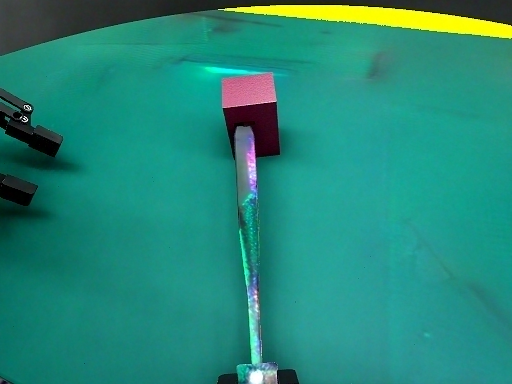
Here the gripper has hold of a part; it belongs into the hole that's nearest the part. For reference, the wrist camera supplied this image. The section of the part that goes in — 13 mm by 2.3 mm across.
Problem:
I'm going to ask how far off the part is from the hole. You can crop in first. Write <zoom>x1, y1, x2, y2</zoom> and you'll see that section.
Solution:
<zoom>190, 100, 290, 200</zoom>
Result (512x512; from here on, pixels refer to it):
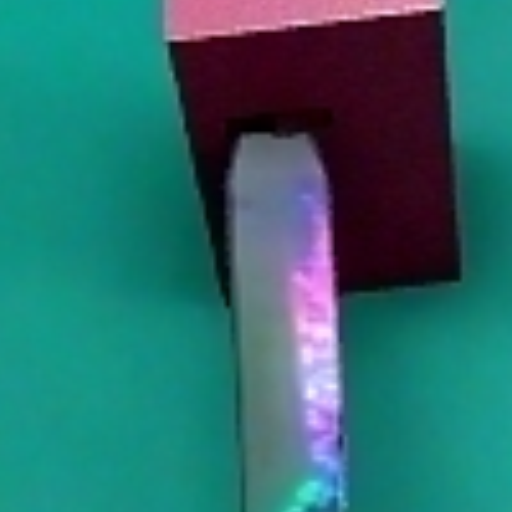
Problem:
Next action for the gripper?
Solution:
Swing the part's back end 2 degrees nearer to the camera, pivoting on its leading end. Turn it 6 degrees anticlockwise, as seen from its back end. Move the part 0.5 mm to the right and 1.5 mm nearer to the camera. Then guide it straight in.
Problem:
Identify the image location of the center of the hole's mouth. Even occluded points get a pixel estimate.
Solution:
[277, 123]
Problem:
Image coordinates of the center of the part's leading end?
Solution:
[274, 138]
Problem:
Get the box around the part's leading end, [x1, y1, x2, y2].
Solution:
[232, 132, 315, 145]
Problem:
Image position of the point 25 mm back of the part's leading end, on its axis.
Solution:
[282, 290]
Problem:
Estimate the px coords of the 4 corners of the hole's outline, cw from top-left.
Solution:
[219, 119], [332, 106], [334, 127], [223, 140]
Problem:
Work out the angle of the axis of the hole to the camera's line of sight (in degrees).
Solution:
43
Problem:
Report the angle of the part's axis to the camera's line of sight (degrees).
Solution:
46
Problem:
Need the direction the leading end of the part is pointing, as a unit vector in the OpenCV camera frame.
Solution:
[-0.06, -0.82, 0.57]
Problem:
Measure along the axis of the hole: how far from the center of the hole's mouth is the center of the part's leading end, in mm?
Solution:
1.2 mm
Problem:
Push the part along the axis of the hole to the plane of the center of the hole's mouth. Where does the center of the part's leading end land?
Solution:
[273, 132]
